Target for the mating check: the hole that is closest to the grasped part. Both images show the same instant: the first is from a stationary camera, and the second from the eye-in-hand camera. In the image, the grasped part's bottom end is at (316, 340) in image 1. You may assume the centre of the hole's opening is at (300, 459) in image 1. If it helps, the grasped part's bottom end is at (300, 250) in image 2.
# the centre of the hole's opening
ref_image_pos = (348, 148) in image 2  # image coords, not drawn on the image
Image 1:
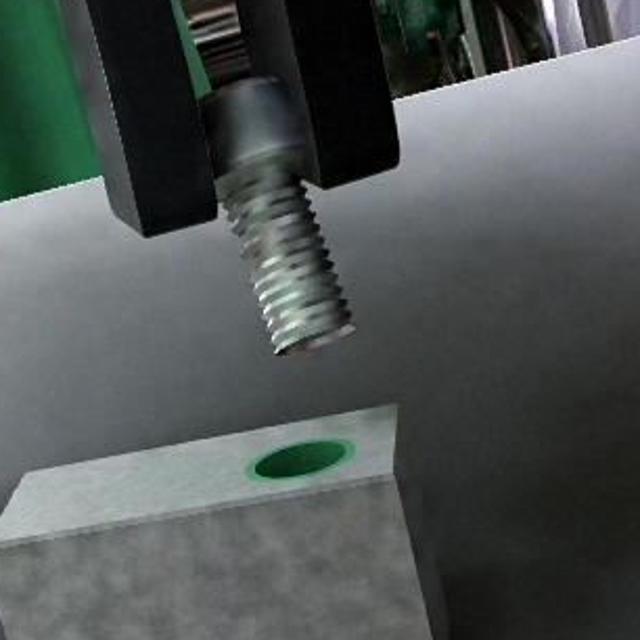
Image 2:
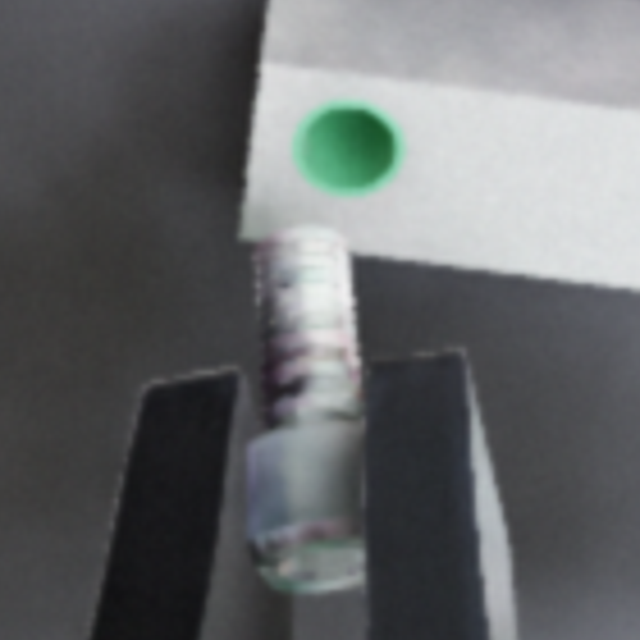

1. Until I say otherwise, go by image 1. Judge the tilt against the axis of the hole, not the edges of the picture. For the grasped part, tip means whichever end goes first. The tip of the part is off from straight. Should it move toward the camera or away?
away
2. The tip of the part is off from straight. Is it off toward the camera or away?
toward
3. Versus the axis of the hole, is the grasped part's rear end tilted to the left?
Yes
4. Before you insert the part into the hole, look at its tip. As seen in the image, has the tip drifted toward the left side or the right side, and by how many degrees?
The right side, 6.1 degrees
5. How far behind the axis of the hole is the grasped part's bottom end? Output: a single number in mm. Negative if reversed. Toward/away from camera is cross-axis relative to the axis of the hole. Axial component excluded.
3.5
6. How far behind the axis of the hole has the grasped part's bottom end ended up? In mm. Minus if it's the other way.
3.5
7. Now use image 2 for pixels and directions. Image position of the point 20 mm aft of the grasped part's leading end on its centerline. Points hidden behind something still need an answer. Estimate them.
(320, 503)
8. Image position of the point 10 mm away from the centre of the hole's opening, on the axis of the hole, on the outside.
(347, 217)
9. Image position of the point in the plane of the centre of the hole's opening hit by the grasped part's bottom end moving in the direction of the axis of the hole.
(305, 181)
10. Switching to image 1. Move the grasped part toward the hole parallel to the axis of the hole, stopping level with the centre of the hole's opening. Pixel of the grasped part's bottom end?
(339, 438)
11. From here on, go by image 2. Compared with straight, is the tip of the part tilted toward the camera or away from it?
The tip is tilted 24.4° toward the camera.
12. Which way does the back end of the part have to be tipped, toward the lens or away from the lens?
Toward the lens
